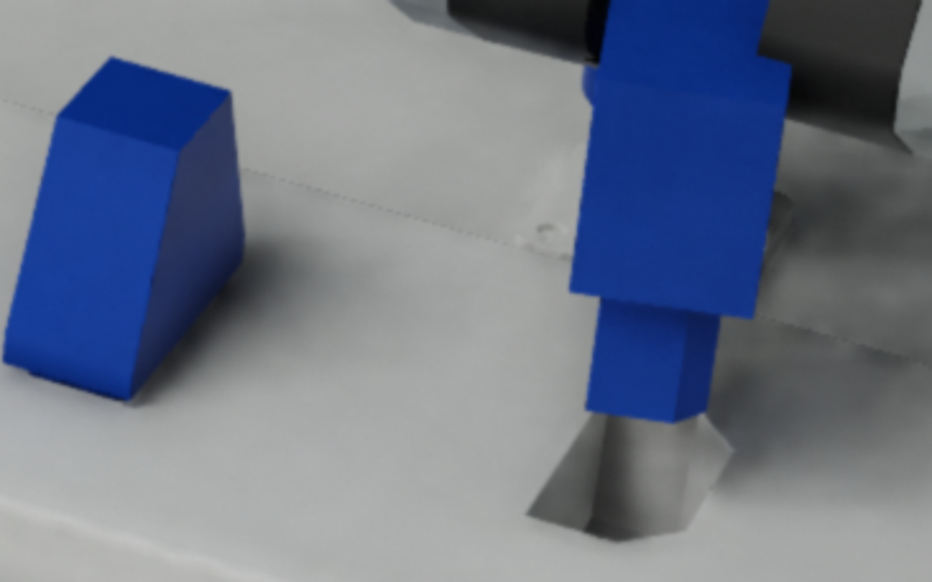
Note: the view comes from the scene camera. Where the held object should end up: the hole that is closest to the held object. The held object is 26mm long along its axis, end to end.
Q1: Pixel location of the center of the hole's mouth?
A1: (634, 465)

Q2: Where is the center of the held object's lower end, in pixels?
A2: (654, 353)

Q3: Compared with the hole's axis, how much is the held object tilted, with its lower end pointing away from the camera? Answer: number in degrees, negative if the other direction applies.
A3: 1.1

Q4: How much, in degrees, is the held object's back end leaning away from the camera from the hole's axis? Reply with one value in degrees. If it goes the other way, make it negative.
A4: -1.1

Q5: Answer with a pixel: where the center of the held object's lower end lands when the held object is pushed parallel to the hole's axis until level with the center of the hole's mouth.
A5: (637, 453)

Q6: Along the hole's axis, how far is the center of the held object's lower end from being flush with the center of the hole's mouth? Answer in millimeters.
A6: 8.0 mm

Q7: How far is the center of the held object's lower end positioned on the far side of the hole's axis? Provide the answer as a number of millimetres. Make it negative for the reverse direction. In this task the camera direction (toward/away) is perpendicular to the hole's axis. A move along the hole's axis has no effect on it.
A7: 1.5
